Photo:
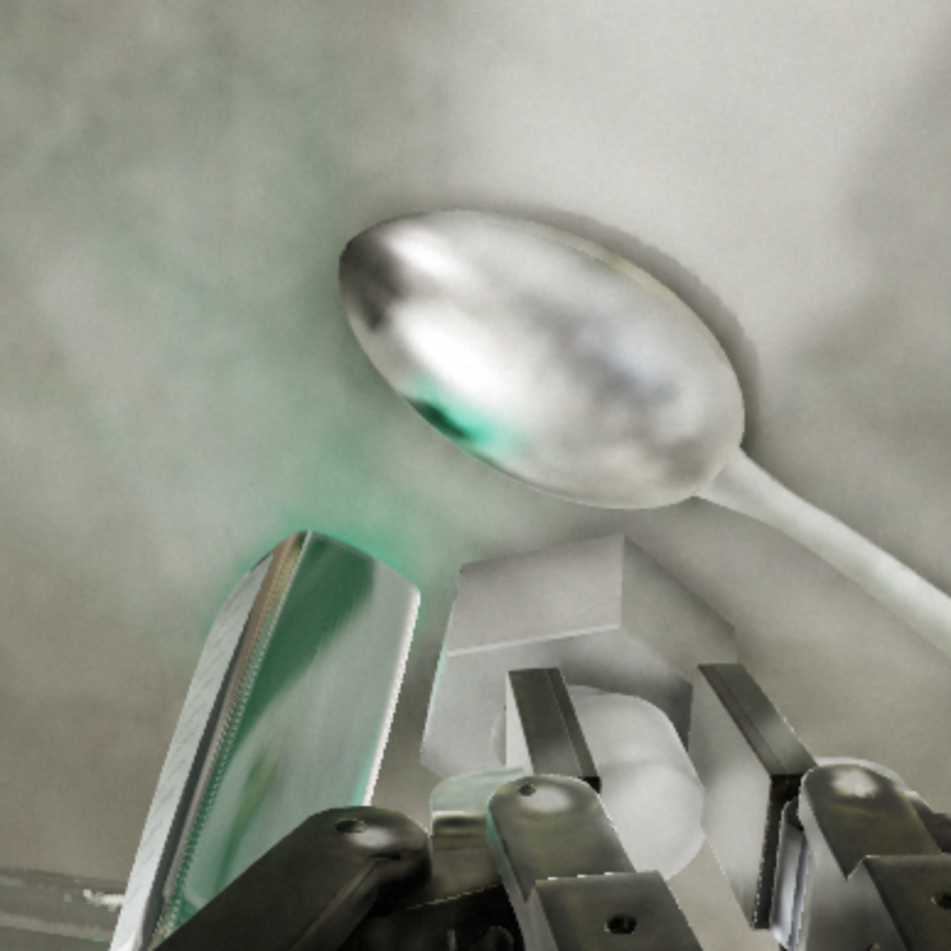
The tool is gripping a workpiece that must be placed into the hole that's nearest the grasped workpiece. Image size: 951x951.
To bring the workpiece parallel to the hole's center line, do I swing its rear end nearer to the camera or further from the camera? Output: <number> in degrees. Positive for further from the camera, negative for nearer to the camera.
17
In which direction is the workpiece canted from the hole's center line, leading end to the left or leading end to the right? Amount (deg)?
left, 14°
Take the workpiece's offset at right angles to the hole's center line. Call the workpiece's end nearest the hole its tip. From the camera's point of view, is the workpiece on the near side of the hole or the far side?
The near side.
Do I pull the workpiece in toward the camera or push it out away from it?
Push it out away from the camera, 1.4 mm.
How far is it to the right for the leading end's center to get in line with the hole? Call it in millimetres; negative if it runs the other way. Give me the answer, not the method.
-4.8
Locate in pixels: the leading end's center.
(604, 761)
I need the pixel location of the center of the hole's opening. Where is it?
(574, 743)
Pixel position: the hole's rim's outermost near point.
(576, 685)
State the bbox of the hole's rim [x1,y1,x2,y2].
[491, 685, 657, 795]
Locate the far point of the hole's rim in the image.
(571, 795)
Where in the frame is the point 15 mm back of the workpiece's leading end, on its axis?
(627, 817)
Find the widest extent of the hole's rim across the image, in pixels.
166 px
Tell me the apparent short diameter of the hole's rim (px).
110 px
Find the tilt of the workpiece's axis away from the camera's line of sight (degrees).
35°
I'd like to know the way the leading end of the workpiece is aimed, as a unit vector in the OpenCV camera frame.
[-0.09, -0.53, 0.85]
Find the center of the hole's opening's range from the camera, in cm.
18.7 cm
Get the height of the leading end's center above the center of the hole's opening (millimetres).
4.4 mm
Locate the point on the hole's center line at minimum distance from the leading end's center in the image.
(572, 764)
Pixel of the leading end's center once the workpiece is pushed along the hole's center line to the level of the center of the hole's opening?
(605, 739)
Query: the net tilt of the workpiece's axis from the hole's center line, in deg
22°
